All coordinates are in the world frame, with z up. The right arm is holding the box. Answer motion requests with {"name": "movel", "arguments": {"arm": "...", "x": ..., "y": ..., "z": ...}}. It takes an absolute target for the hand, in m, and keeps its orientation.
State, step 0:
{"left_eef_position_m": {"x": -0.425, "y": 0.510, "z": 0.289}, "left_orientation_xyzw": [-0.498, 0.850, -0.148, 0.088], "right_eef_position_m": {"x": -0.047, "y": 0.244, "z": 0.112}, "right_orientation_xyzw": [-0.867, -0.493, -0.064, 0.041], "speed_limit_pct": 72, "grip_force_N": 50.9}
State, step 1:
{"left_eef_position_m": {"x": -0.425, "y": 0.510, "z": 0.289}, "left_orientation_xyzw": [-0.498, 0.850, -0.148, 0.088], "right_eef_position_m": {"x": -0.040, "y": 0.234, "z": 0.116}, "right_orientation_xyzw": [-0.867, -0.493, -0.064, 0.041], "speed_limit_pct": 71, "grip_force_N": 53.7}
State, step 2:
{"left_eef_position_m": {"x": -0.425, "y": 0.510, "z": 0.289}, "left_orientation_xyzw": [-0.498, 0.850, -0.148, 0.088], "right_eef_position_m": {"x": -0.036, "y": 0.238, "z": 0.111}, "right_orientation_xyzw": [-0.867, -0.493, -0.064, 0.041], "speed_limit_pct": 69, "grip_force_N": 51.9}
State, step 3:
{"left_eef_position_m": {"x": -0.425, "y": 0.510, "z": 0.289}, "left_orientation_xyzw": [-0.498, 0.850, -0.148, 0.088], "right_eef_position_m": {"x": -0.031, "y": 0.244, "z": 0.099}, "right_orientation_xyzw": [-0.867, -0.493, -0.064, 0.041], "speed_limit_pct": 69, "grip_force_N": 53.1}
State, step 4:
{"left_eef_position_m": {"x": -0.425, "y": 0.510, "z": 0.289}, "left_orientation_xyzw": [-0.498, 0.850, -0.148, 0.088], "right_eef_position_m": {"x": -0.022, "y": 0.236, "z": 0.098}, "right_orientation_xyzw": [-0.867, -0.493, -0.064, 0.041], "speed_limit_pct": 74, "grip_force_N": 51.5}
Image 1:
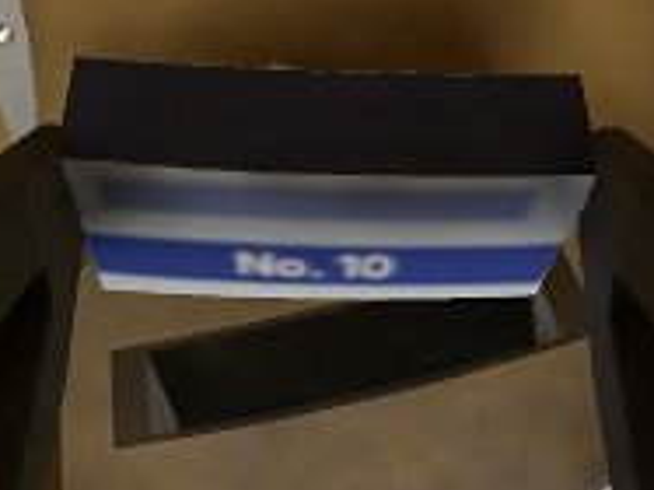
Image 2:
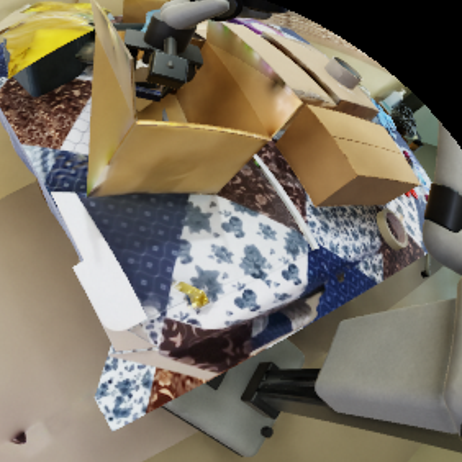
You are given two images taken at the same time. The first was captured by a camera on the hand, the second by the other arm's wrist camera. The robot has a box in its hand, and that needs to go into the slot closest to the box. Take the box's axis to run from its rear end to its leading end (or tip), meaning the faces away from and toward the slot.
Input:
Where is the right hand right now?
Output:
{"x": -0.022, "y": 0.236, "z": 0.098}

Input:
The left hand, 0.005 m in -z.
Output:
{"name": "movel", "arguments": {"arm": "left", "x": -0.425, "y": 0.510, "z": 0.284}}
